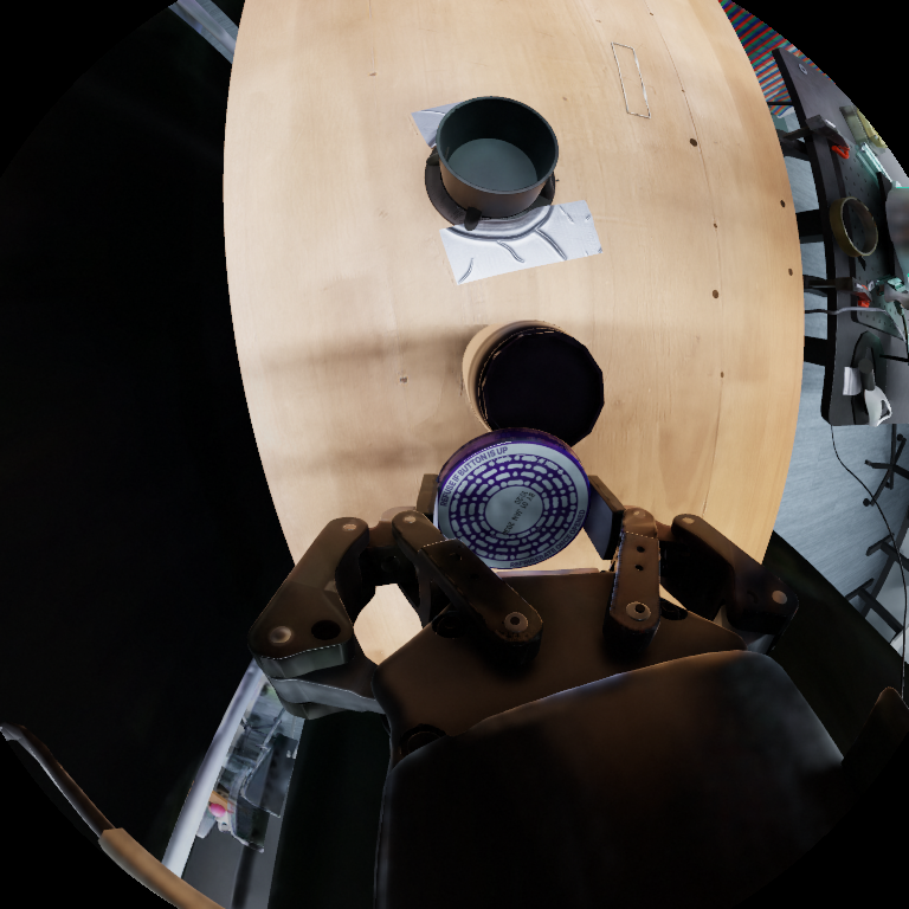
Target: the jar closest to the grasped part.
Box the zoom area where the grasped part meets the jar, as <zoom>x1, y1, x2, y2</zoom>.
<zoom>260, 170, 740, 650</zoom>
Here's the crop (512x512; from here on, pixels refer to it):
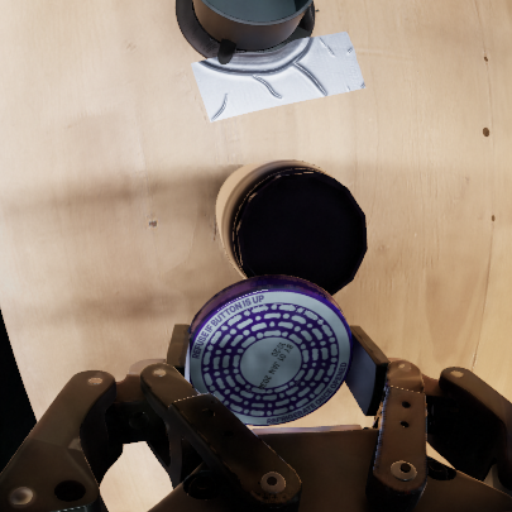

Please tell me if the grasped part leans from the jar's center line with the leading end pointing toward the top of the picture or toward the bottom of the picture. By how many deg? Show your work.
Leading end at (268, 351)
10 mm back along its center line: (271, 366)
If it were straight, that would be at (272, 363)
The difference has a component of 2.8 px toward the bottom of the picture
At about 2.32 px/mm, that's 2.8 / 2.32 = 1.2 mm
Its rear end leans asin(1.2 / 10) = 7° that way, so its leading end points toward the top of the picture
So: Up, 7°

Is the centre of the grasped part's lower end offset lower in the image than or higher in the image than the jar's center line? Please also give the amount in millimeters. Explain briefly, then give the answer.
Leading end at (268, 351), jar at (305, 240)
Gap along the axis ≈ 25.8 mm
Pushed straight on, it lands at (260, 326)
Its miss has a component of 86.3 px toward the bottom of the picture
Scale that way ≈ 2.15 px/mm
Offset = 86.3 / 2.15 = 40.1 mm
So: Lower, 40.1 mm

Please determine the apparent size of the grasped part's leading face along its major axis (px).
166 px

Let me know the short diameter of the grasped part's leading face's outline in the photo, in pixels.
137 px

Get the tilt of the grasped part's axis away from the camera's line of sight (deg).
35°

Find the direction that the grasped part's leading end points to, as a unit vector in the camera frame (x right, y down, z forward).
[0.00, -0.45, 0.89]

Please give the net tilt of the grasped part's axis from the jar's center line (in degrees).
7°
